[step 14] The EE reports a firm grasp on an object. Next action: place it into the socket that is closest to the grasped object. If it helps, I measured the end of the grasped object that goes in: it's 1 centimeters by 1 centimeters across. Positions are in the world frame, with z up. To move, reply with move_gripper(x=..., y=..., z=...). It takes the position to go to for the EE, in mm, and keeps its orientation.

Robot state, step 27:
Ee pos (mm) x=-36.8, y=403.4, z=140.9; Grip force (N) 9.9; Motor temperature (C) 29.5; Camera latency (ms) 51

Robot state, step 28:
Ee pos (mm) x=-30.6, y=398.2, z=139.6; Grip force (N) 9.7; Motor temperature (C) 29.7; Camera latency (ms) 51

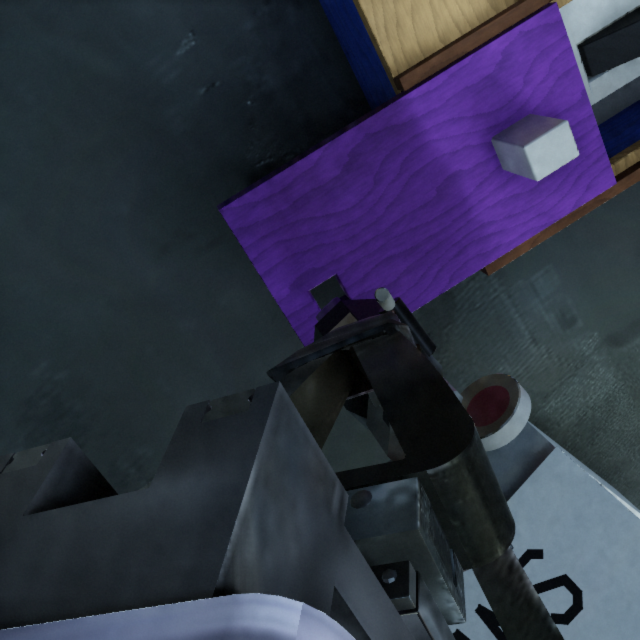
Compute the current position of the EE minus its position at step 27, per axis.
x=6.2, y=-5.2, z=-1.3
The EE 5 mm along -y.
move_gripper(x=-30.6, y=393.2, z=139.6)
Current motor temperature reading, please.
29.7 C
